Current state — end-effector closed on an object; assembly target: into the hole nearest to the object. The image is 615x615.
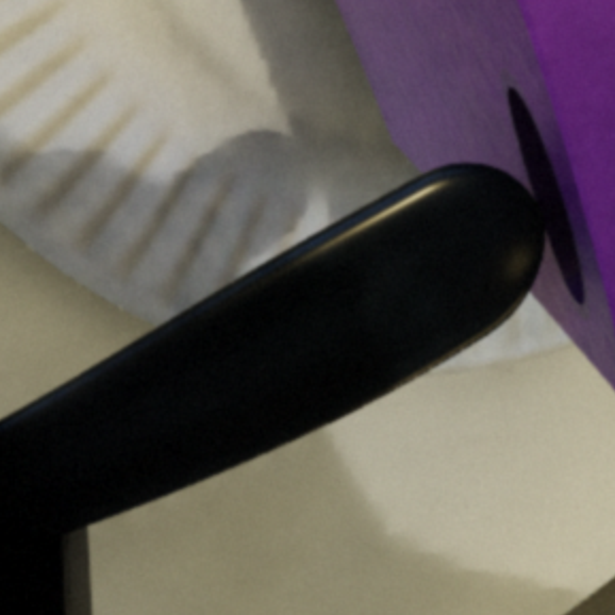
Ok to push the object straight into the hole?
No. Tilt the object's rear end 5° toward the top of the picture, pivoting on its leading end. Shift the object 1.9 mm toward the viewer. Then guide it straight in.
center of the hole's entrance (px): (549, 201)
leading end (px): (536, 207)

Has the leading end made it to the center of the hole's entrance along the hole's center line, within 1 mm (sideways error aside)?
yes
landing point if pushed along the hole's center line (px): (544, 203)
